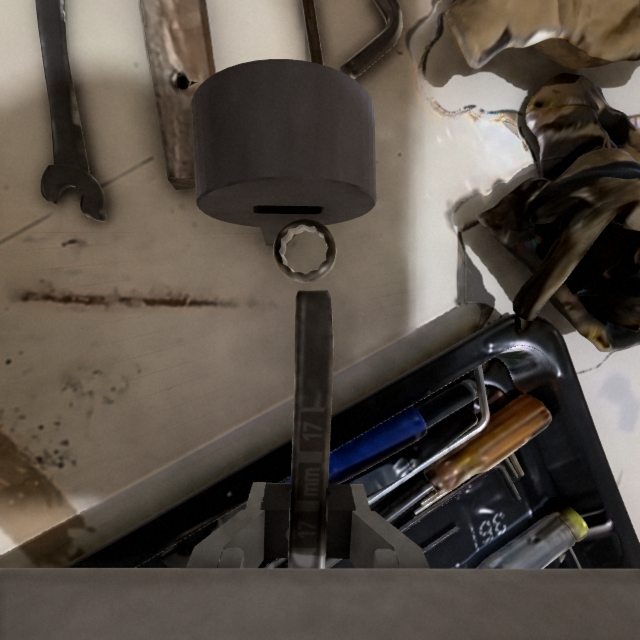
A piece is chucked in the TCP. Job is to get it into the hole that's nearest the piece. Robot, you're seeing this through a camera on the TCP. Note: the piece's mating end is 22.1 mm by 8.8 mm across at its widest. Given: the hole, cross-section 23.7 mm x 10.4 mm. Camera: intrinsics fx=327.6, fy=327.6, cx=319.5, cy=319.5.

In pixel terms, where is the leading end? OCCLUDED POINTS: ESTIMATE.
[305, 220]
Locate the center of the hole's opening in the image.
[288, 210]
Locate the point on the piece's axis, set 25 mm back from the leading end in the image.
[304, 291]
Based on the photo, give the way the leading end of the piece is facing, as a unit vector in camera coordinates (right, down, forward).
[0.03, -1.00, -0.05]
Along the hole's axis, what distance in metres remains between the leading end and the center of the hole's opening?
0.0025 m
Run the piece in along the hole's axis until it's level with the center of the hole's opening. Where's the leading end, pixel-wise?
[305, 213]
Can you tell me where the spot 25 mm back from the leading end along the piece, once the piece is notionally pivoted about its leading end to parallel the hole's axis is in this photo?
[308, 291]
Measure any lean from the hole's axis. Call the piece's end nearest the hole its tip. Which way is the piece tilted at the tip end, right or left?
Right
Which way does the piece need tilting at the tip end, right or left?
Left
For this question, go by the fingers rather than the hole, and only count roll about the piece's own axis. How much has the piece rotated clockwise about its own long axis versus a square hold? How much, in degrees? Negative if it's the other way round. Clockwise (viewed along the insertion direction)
-8
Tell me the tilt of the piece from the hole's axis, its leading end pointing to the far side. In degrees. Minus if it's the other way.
1
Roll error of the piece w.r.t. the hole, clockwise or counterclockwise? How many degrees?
16° counterclockwise
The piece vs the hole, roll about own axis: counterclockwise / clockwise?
counterclockwise
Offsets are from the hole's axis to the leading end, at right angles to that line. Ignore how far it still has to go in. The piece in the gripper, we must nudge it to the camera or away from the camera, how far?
To the camera, 4.4 mm.
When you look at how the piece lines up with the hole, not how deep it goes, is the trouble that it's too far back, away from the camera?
Yes
